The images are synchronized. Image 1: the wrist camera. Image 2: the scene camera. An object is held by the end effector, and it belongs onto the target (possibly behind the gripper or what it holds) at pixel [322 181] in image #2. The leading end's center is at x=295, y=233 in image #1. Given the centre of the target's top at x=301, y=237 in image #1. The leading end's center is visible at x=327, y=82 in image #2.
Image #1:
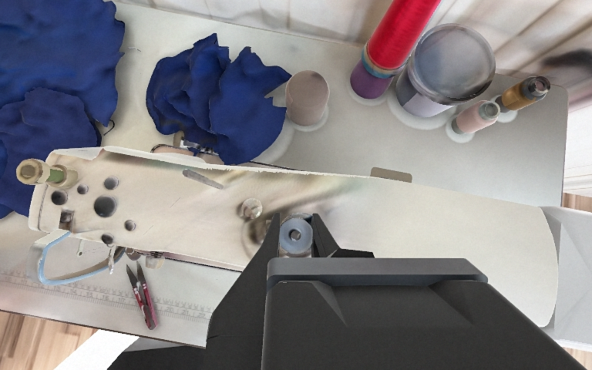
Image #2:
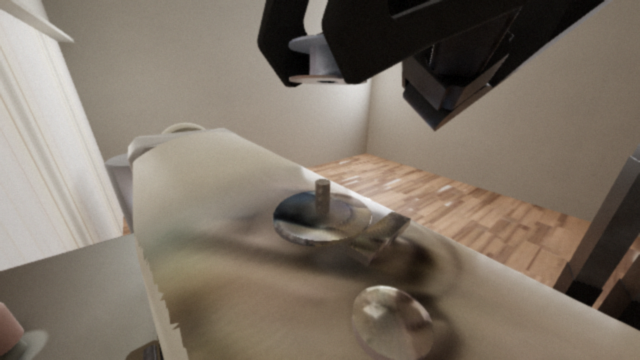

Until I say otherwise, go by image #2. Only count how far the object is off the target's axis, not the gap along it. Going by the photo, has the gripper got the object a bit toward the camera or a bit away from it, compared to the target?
A bit toward the camera, 7.9 mm.
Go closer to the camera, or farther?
Farther.
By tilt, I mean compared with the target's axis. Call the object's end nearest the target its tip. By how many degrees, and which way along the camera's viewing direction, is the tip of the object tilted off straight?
4° toward the camera
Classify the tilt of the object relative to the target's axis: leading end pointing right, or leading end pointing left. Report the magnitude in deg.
1 deg left
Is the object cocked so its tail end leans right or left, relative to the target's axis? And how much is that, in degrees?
1 deg right
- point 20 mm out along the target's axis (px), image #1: x=303, y=240
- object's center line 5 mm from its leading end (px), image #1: x=295, y=235
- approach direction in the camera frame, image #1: [-0.03, 0.11, 0.99]
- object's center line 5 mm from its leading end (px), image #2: x=328, y=61
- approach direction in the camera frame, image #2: [-0.01, 0.92, 0.39]
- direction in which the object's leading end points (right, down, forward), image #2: [-0.02, 0.94, 0.33]
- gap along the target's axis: 33.2 mm
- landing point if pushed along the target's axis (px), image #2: x=325, y=191
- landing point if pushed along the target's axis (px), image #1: x=293, y=230
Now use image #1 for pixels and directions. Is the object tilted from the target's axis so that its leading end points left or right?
left
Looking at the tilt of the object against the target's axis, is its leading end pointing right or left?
left
